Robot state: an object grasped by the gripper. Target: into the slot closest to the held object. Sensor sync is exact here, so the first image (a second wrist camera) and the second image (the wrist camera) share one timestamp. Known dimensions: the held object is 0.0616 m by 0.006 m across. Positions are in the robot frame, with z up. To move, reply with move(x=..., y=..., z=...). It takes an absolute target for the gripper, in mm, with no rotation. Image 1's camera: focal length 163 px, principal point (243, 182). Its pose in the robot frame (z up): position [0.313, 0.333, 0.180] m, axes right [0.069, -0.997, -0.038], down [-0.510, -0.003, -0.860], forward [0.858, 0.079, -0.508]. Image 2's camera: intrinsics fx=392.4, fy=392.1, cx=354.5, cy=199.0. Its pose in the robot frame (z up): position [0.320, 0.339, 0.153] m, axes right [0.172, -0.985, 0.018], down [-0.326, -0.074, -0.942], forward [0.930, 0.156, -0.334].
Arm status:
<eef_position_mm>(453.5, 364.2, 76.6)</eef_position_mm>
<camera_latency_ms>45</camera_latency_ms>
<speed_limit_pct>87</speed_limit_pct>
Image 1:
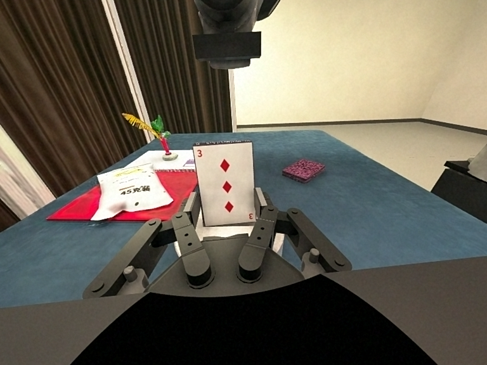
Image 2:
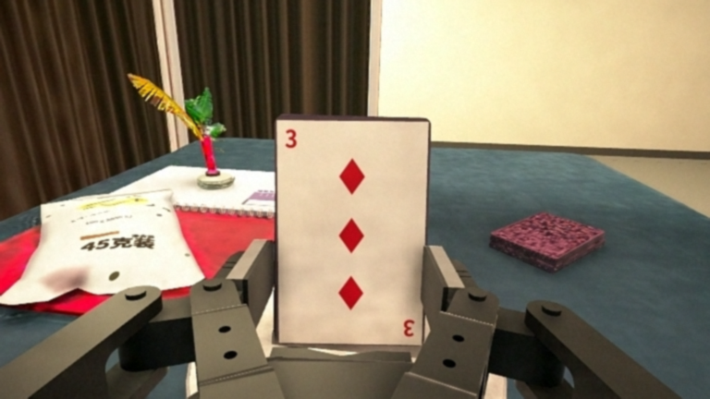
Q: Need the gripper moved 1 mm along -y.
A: move(x=453.5, y=363.2, z=76.6)
